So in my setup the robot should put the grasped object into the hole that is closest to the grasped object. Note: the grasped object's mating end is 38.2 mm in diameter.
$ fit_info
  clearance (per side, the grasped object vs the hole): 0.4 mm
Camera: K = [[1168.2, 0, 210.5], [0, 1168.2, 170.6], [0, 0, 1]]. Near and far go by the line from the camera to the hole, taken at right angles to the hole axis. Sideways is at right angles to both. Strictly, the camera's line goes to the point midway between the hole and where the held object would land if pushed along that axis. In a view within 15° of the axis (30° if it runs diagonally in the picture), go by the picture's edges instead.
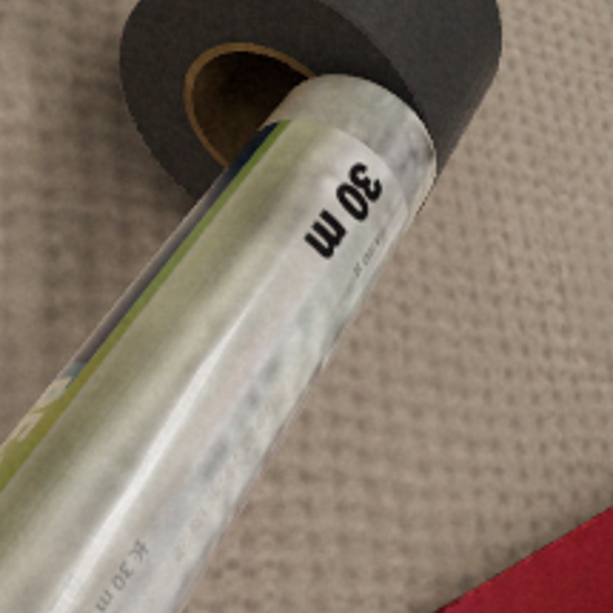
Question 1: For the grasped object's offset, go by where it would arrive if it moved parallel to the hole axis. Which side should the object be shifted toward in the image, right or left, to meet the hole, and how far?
Left, 19 mm
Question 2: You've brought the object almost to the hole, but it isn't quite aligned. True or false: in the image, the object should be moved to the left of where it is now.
True
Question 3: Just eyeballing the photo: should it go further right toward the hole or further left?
It should go further left.
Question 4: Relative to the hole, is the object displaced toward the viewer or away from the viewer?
Toward the viewer
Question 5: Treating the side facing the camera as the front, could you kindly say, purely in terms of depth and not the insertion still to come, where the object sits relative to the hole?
In front of it
